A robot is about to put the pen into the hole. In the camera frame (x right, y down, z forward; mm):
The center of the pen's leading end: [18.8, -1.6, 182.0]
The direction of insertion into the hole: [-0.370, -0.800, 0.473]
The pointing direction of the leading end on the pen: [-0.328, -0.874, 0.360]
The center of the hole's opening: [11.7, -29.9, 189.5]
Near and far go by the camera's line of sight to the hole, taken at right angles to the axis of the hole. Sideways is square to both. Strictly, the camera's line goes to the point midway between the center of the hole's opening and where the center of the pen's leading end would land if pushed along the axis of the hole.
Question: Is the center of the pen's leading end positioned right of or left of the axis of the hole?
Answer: left
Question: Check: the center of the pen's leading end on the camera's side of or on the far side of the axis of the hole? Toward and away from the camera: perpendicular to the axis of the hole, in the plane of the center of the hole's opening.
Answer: far side
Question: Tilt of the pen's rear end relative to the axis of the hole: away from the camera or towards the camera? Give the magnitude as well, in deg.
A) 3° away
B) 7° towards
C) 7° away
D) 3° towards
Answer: C
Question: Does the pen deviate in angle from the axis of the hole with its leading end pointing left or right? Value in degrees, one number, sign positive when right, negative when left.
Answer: 5
